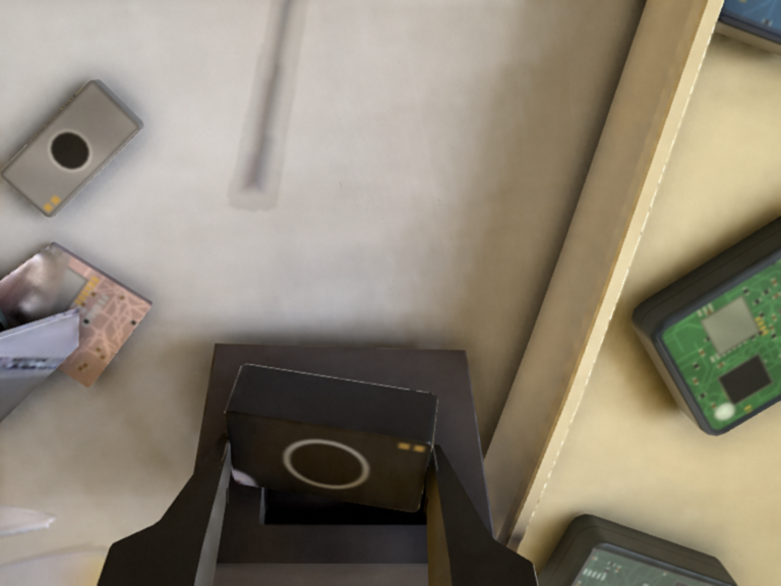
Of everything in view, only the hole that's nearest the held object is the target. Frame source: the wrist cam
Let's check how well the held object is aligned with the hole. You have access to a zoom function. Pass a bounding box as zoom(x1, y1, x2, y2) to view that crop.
zoom(70, 136, 520, 586)
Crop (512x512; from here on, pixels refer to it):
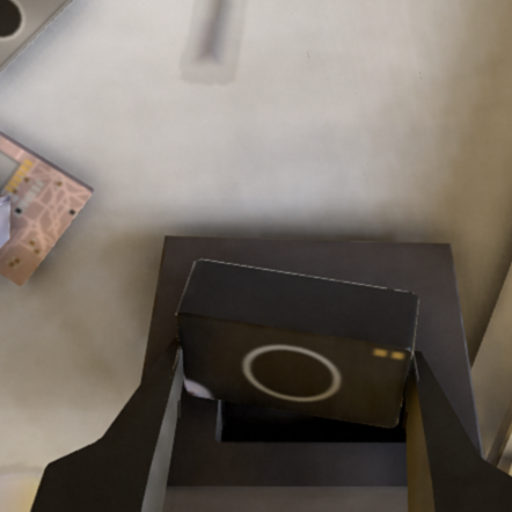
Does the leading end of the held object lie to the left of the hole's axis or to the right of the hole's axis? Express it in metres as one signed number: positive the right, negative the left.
-0.005
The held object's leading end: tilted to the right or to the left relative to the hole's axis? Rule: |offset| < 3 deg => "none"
none
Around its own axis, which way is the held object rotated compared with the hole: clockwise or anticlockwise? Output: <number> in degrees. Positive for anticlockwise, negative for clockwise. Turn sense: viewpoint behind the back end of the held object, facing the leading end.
-10.0
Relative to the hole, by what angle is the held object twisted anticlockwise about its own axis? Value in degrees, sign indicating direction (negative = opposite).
-10.0
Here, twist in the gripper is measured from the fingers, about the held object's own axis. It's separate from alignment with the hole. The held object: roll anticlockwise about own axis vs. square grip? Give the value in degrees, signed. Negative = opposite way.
-7.9
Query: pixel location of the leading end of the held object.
(296, 385)
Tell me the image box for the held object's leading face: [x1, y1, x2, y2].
[184, 342, 402, 430]
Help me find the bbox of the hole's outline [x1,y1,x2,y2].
[214, 382, 427, 442]
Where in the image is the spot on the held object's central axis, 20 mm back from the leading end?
(299, 316)
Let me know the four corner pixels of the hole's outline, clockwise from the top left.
(220, 382), (421, 385), (427, 442), (214, 441)
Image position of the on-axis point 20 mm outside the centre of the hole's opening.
(328, 346)
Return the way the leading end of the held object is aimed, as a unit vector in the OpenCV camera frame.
[-0.08, 0.70, 0.71]
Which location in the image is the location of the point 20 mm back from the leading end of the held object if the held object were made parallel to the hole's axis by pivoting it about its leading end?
(300, 314)
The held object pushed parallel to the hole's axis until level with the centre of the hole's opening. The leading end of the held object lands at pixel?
(294, 408)
